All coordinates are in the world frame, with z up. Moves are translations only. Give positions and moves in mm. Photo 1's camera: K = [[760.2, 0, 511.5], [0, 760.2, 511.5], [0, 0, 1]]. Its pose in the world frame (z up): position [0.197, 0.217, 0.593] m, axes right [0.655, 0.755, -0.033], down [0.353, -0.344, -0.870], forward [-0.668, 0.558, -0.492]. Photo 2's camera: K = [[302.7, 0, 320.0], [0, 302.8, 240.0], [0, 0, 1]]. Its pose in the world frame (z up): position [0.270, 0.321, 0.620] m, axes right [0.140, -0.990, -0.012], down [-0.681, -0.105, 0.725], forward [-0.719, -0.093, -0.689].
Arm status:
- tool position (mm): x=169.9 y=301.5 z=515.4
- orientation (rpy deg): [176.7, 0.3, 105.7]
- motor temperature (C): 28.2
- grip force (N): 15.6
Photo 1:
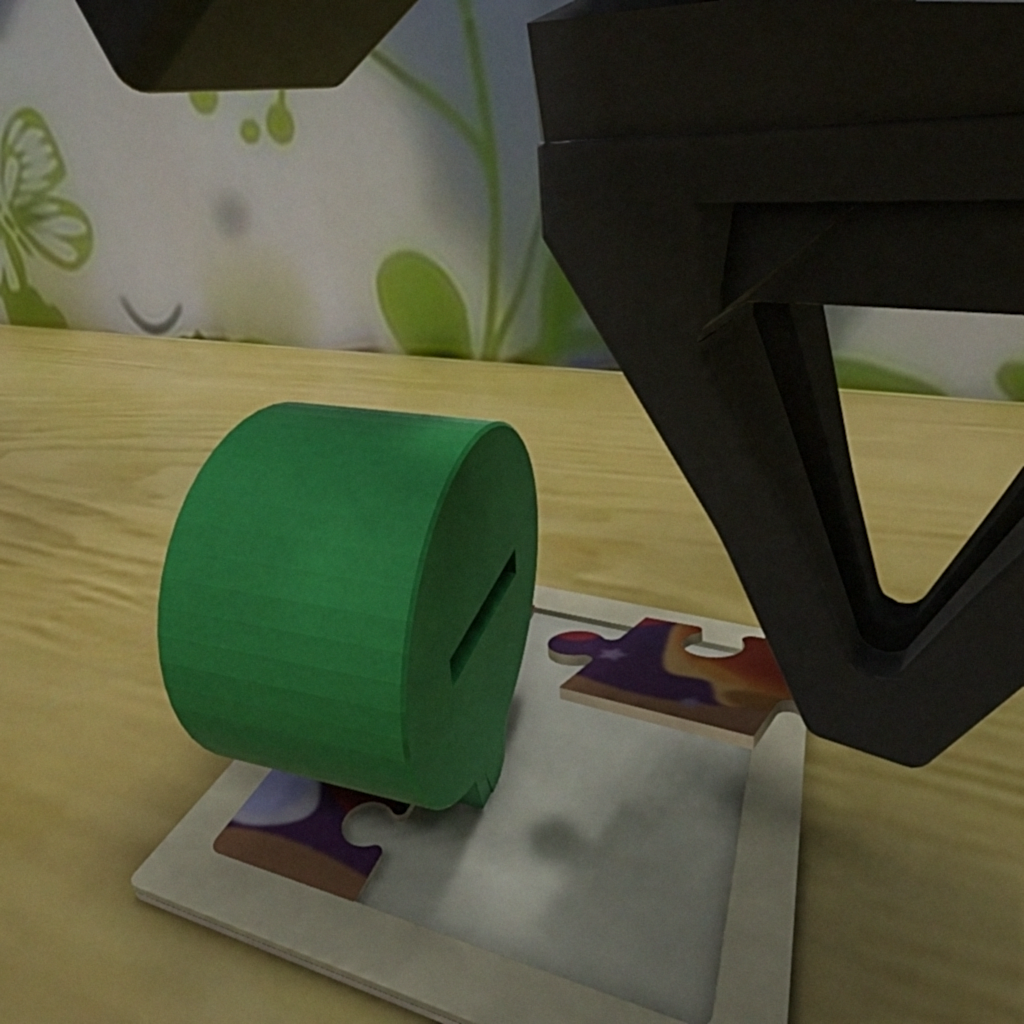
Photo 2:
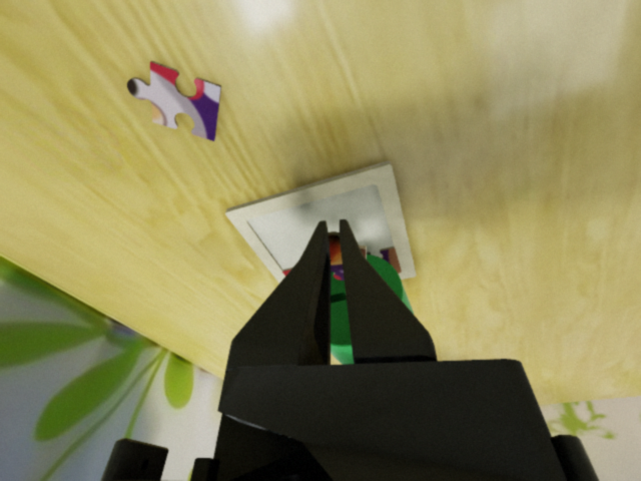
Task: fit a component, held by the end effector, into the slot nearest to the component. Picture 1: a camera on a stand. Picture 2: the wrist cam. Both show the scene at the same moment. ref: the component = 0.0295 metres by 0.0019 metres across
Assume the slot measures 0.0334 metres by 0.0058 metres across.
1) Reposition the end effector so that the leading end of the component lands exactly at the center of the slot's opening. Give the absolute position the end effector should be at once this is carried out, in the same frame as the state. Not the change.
x=160.2 y=295.1 z=520.0

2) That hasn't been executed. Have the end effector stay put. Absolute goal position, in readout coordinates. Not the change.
x=169.9 y=301.5 z=515.4
